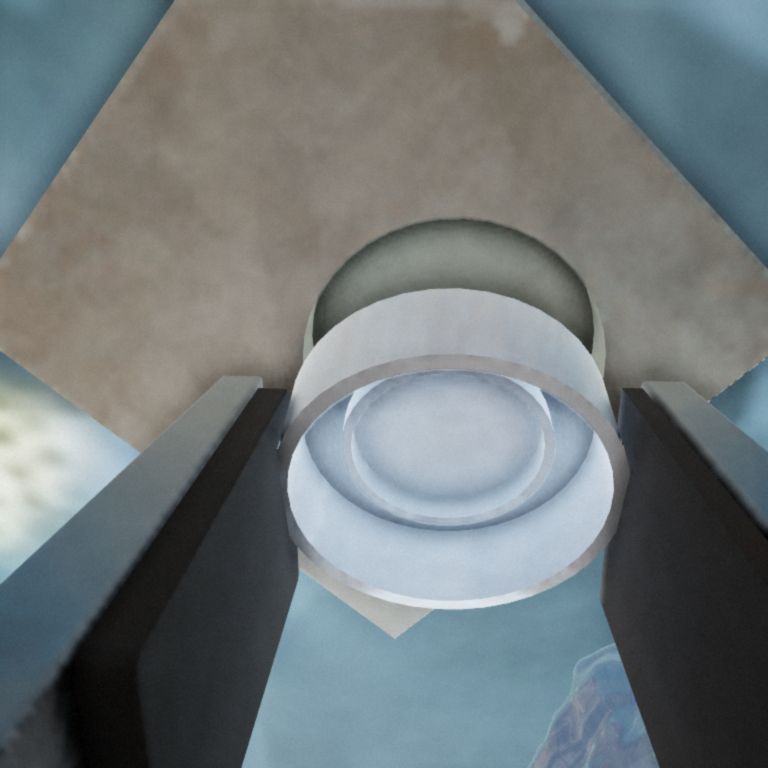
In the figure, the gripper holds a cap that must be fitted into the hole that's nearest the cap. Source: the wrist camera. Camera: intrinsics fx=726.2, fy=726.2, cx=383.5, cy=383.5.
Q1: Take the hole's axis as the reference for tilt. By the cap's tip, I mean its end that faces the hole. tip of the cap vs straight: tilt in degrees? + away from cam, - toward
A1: -10.2°
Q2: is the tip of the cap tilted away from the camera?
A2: no
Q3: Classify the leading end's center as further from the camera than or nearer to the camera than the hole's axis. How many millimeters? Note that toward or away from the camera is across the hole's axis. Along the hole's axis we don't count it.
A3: 2.3 mm further
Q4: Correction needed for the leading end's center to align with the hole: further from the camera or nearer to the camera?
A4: Nearer
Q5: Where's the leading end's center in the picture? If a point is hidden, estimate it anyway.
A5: (446,420)
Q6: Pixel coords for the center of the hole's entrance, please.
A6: (451,367)
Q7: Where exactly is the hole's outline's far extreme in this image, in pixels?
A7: (454,491)
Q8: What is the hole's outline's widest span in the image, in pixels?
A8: 302
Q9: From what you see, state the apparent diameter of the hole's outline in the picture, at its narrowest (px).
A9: 272
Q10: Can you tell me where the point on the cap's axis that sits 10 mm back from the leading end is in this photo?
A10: (447,485)
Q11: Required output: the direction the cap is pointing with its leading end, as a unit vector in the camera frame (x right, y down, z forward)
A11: [0.06, -0.60, 0.80]
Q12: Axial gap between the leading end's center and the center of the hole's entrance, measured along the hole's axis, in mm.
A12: 8.9 mm
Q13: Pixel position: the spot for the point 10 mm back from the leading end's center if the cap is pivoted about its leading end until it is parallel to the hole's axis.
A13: (447,470)
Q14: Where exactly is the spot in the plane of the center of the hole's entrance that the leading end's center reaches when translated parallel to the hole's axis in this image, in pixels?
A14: (445,384)
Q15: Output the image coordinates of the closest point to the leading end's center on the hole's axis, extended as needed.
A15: (453,401)
